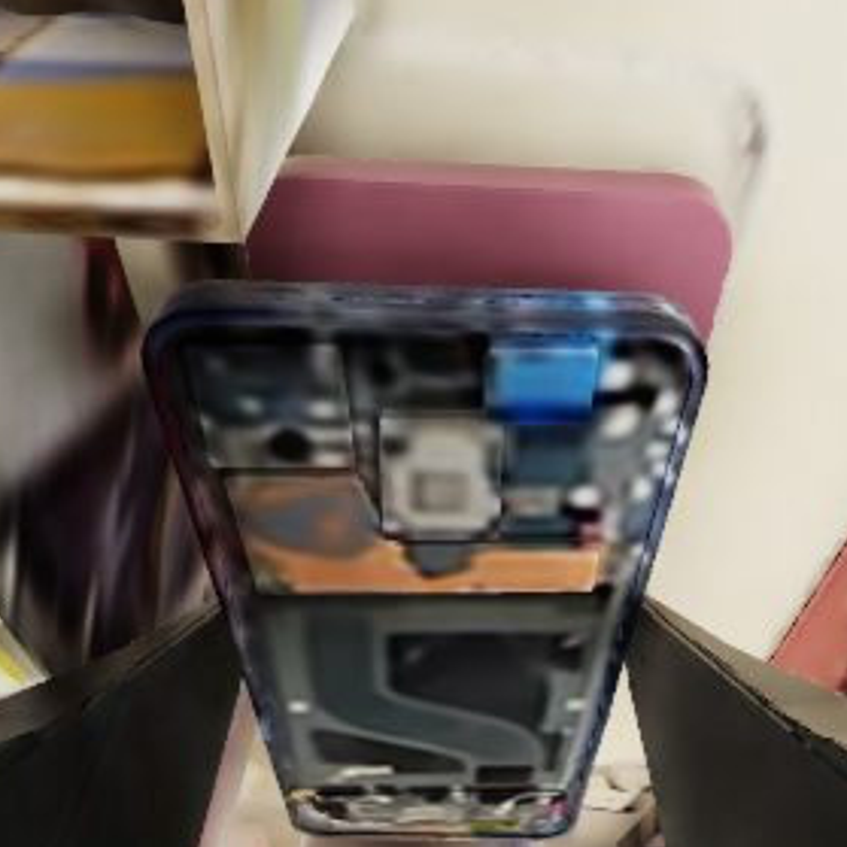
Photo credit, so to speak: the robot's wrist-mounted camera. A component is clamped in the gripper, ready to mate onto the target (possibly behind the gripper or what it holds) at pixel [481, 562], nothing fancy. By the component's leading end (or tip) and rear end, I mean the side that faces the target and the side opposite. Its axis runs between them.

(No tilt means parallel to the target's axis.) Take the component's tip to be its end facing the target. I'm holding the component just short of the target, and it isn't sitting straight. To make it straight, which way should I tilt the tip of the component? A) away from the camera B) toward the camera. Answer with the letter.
B
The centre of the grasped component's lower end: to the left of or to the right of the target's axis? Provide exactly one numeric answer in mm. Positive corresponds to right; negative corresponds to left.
-8.5
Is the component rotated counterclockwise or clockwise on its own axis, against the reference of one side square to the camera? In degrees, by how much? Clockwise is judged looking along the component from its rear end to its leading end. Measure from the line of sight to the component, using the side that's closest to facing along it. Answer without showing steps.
1° counterclockwise
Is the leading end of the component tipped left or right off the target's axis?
Left
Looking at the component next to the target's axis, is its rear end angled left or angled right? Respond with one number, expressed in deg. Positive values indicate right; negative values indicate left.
4
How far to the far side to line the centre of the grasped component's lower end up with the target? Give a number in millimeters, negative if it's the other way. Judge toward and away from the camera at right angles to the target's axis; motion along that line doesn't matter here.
-7.8
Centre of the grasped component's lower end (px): (433, 641)
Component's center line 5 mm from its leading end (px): (433, 663)
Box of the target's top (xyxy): [243, 176, 718, 743]
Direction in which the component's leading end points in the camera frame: [-0.02, -0.70, 0.71]
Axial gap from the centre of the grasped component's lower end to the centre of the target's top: 15.1 mm
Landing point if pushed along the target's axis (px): (439, 581)
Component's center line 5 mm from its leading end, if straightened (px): (431, 663)
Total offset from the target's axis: 11.6 mm
